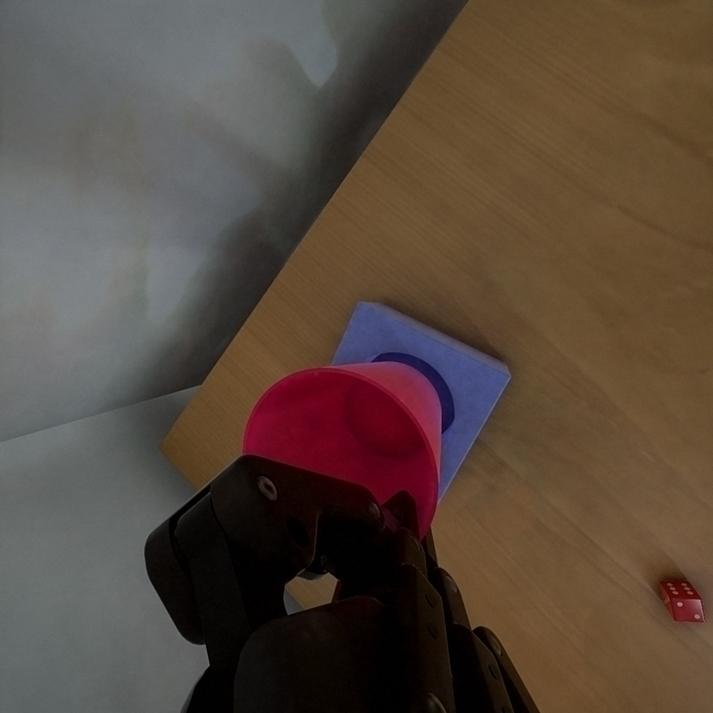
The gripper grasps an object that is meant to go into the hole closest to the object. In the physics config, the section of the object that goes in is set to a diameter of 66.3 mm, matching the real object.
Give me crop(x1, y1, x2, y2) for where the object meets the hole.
crop(270, 350, 480, 560)
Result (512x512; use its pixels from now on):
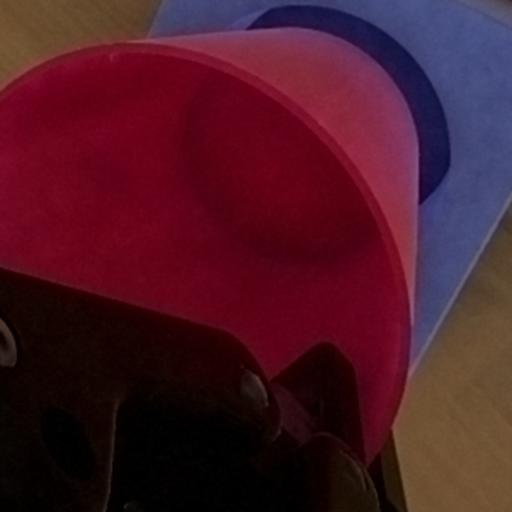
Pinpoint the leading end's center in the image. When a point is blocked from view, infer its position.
[296, 147]
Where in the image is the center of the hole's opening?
[303, 146]
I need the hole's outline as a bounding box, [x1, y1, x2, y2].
[170, 4, 450, 284]
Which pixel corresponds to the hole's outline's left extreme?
[169, 136]
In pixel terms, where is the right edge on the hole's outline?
[450, 158]
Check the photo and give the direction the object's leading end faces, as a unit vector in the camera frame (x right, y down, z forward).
[0.35, -0.14, 0.93]
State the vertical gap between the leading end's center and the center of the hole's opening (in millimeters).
4 mm
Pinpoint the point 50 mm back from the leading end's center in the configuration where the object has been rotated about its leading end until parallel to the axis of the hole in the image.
[234, 213]
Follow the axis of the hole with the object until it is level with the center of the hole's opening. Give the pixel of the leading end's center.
[299, 143]
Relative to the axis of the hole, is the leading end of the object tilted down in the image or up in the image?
Up
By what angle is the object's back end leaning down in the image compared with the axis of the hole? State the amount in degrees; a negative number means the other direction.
2
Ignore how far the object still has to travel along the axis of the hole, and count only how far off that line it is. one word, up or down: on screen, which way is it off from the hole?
up
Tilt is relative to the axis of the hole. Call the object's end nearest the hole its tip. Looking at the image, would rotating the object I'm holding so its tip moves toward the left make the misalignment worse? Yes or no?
No
